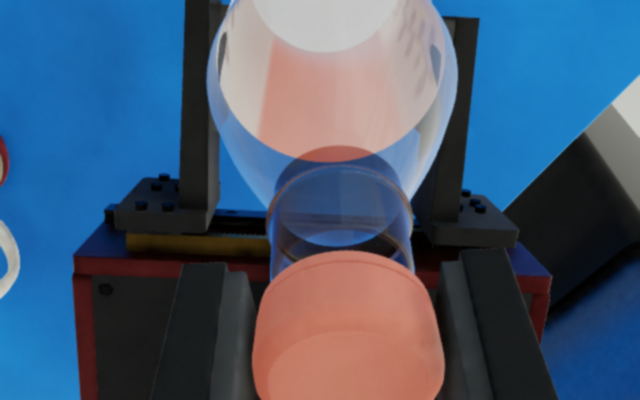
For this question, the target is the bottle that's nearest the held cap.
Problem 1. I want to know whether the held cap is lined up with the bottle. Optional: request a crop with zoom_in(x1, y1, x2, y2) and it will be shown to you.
zoom_in(230, 130, 500, 400)
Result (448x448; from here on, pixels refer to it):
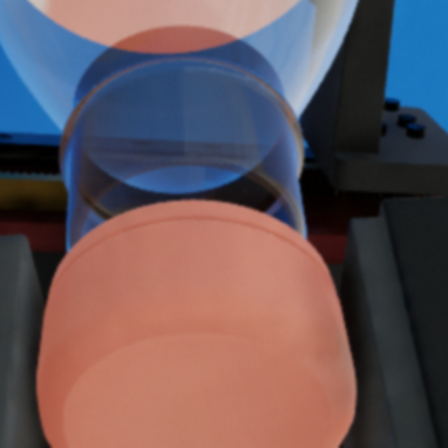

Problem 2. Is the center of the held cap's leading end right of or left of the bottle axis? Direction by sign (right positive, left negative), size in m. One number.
0.0001

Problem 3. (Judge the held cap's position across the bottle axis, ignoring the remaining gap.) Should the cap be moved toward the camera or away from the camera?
toward the camera

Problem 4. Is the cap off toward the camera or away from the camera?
away from the camera

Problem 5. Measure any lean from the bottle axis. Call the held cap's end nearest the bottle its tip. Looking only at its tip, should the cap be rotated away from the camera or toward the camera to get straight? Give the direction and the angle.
Toward the camera, 4°

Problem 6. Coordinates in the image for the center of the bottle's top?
[186, 245]

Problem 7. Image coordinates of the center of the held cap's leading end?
[191, 305]

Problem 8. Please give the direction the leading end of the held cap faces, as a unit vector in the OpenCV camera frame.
[0.01, -0.57, 0.82]

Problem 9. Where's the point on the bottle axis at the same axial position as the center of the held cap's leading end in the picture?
[188, 280]

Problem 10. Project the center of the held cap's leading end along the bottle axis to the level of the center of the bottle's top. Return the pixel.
[189, 269]

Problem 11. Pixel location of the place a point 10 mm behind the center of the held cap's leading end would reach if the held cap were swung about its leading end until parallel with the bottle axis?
[196, 386]

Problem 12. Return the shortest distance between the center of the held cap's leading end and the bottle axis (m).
0.0038
